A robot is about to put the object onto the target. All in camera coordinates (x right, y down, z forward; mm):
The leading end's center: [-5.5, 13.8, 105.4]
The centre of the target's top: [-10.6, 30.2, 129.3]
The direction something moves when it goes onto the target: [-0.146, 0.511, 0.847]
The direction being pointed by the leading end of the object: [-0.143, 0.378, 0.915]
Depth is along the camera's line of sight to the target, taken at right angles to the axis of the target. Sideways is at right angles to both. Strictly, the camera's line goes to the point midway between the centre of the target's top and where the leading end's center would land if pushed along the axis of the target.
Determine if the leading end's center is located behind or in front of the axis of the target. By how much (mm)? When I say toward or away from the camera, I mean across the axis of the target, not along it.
Behind, 1.8 mm
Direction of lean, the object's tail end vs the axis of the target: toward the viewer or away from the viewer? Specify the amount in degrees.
Toward, 8°
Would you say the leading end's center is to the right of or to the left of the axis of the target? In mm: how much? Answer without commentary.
Right, 0.4 mm
